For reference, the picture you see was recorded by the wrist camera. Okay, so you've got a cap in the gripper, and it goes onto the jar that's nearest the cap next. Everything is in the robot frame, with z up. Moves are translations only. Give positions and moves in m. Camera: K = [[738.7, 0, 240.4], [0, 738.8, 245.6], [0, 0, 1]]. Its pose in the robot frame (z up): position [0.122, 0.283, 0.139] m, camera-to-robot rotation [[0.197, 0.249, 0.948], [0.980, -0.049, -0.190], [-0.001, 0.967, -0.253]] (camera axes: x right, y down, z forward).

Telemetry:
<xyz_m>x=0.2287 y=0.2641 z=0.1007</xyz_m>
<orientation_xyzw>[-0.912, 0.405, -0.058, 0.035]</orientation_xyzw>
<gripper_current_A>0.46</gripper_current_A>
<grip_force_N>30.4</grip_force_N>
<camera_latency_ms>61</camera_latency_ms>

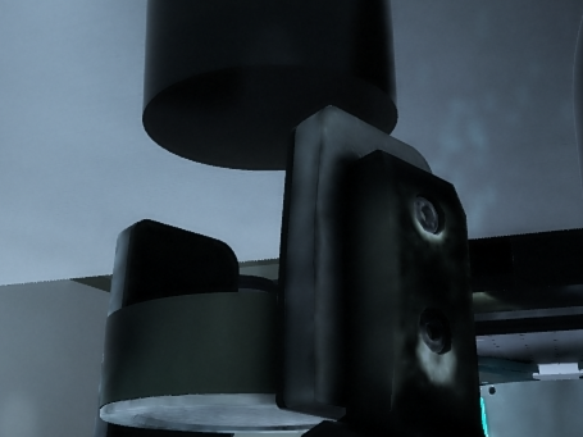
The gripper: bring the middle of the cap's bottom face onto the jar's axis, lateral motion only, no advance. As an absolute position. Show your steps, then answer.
Now at x=0.2287 y=0.2641 z=0.1007
Move by x=0.0045 y=0.0026 z=0.0000
x: 0.2287 + 0.0045 = 0.2332
y: 0.2641 + 0.0026 = 0.2667
z: 0.1007 + 0.0000 = 0.1007
Answer: x=0.2332 y=0.2667 z=0.1007
